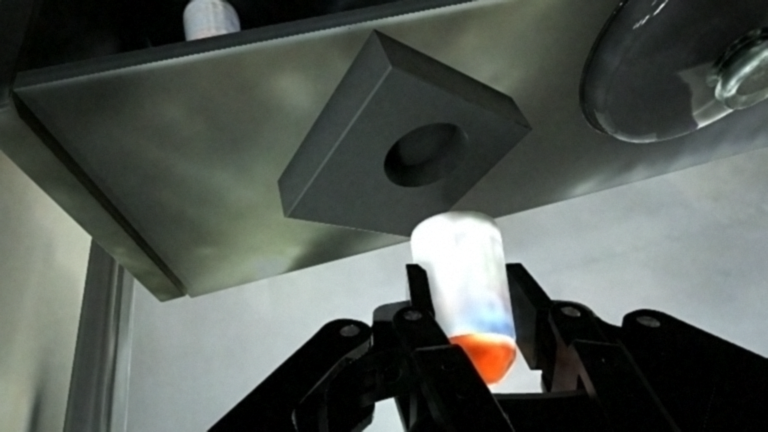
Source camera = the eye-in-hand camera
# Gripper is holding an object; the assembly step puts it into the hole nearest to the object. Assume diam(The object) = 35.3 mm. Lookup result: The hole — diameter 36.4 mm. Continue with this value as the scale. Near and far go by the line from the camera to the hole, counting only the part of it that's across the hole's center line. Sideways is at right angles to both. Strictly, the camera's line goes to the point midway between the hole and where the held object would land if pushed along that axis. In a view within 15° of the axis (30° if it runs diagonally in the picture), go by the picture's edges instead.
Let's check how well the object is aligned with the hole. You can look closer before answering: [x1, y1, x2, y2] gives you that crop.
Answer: [260, 62, 630, 432]
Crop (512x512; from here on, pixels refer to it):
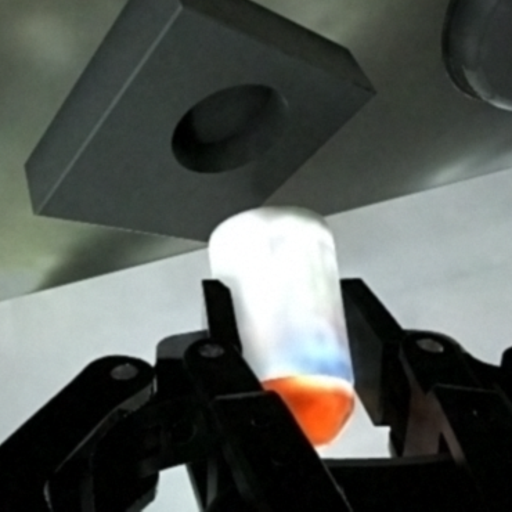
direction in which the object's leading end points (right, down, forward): [-0.04, -0.84, 0.55]
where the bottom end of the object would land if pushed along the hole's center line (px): (235, 163)
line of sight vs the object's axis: 59.9°
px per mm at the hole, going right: 3.4

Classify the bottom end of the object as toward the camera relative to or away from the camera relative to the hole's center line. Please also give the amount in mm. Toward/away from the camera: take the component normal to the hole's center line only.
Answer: away, 15.0 mm

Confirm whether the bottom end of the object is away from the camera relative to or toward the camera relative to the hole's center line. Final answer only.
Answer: away
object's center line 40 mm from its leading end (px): (289, 373)
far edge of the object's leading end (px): (280, 264)
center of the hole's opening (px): (230, 131)

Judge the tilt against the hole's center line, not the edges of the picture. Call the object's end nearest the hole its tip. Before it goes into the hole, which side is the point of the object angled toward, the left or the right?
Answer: It's angled toward the right.

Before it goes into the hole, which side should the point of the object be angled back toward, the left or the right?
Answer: It should be angled back toward the left.
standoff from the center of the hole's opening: 29.4 mm
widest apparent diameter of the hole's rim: 125 px
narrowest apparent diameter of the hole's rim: 78 px
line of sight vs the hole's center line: 51.0°
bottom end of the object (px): (268, 237)
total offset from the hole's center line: 15.2 mm
